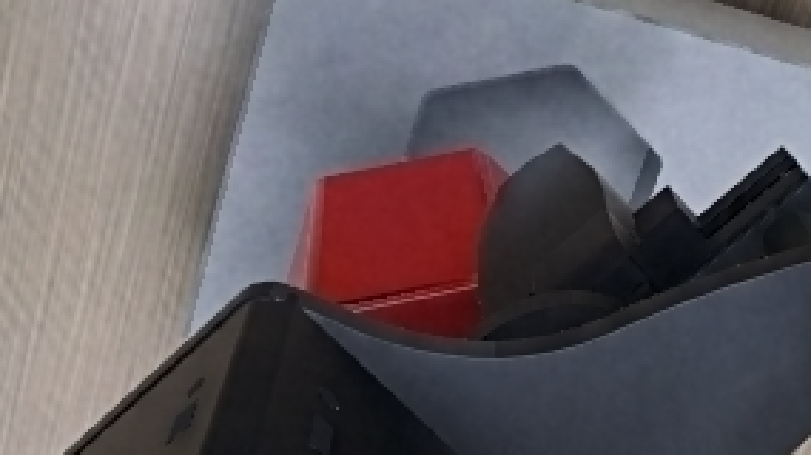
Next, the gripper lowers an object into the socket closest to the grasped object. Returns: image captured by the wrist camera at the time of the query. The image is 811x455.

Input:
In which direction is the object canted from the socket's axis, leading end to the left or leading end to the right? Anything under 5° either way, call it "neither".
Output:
neither
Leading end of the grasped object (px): (430, 286)
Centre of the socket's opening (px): (523, 194)
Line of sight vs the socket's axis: 23°
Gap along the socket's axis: 24.9 mm
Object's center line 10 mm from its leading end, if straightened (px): (433, 319)
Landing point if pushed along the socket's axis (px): (424, 216)
